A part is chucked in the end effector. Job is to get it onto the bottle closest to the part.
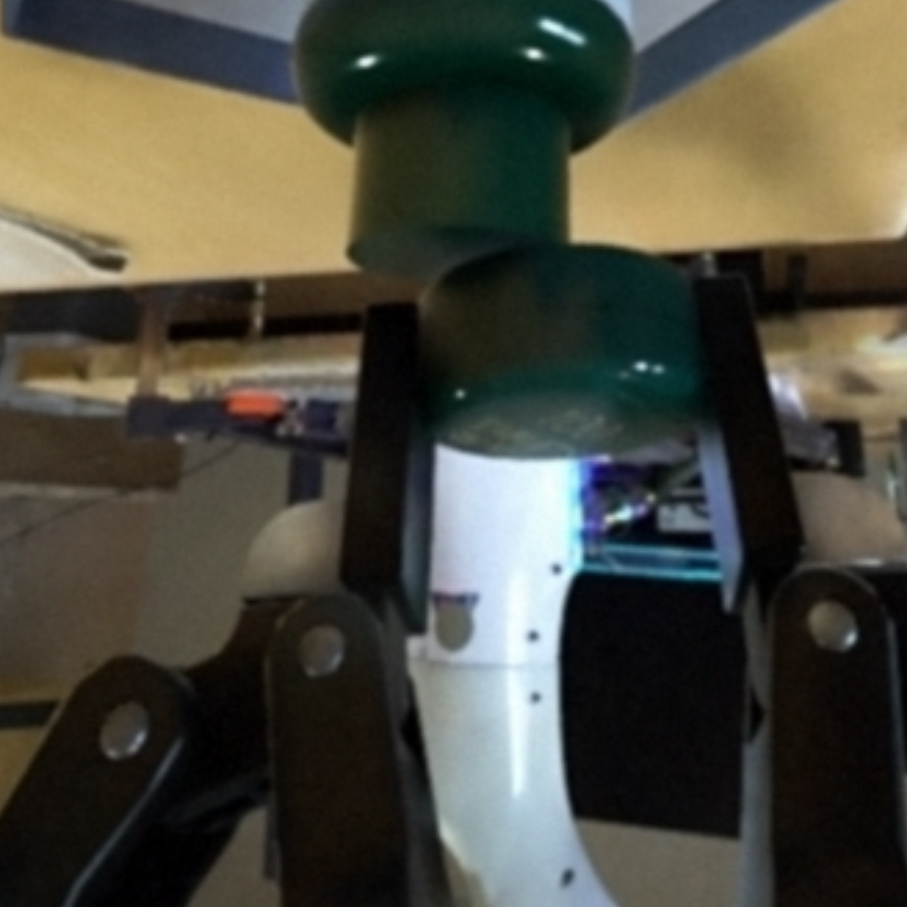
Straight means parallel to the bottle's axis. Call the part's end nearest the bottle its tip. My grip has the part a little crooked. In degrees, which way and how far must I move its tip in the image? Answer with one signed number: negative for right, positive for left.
-3°
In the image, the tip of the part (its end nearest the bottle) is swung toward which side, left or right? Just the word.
left
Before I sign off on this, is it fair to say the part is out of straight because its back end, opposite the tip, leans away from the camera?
No
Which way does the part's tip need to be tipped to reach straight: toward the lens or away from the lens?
Toward the lens, by 10°.
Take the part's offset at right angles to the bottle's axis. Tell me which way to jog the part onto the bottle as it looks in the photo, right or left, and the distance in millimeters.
Left, 14 millimeters
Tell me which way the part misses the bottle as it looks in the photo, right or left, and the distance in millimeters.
Right, 14 millimeters
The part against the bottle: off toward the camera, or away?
away
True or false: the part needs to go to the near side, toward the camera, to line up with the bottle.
True
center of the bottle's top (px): (458, 259)
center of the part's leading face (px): (555, 302)
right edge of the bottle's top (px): (571, 260)
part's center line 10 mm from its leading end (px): (560, 369)
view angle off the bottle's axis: 75 degrees
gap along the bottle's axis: 4 mm
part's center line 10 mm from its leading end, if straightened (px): (555, 372)
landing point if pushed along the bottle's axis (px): (555, 275)
